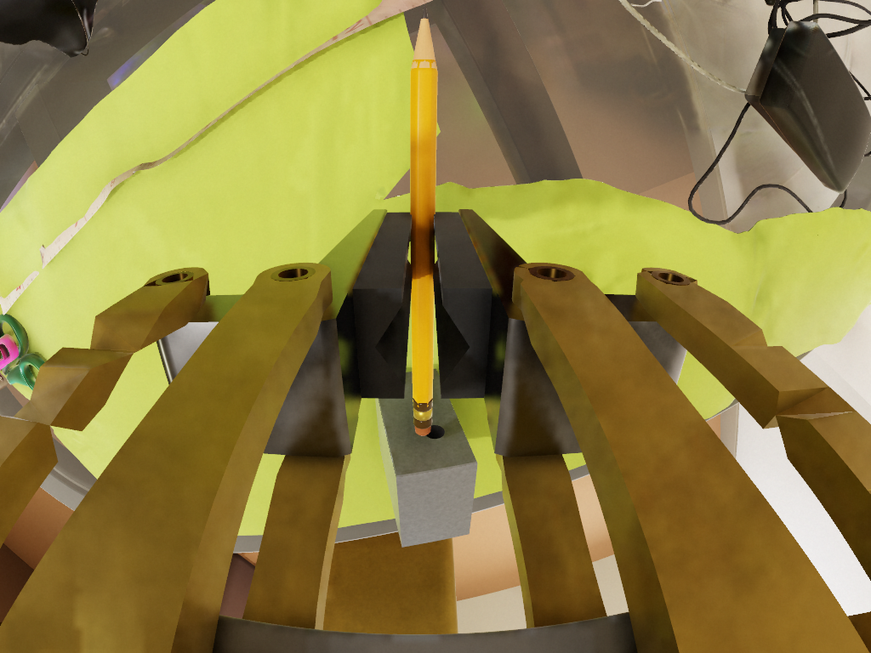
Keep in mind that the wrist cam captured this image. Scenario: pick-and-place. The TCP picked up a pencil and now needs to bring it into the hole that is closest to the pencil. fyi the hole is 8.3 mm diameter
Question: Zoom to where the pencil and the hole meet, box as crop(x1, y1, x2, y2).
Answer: crop(350, 350, 490, 490)
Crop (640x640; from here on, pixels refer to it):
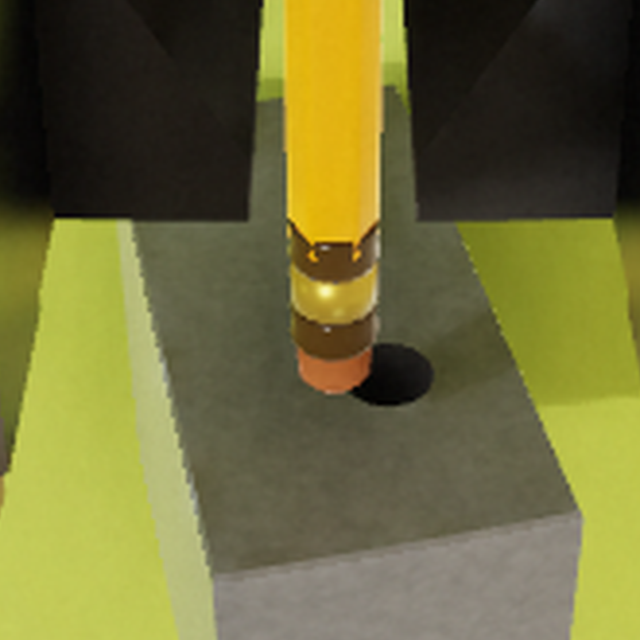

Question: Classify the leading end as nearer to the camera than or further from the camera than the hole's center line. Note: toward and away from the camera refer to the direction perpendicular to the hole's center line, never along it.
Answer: nearer

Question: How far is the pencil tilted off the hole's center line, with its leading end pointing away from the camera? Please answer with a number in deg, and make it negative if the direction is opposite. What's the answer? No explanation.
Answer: 0.8
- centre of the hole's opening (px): (387, 374)
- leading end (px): (334, 377)
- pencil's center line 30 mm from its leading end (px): (333, 94)
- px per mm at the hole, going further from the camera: 7.6
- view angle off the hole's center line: 46.7 deg
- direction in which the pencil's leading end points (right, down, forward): [-0.01, 0.87, 0.50]
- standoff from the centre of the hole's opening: 6 mm
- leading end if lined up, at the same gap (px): (388, 327)
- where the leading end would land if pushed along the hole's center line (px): (334, 425)
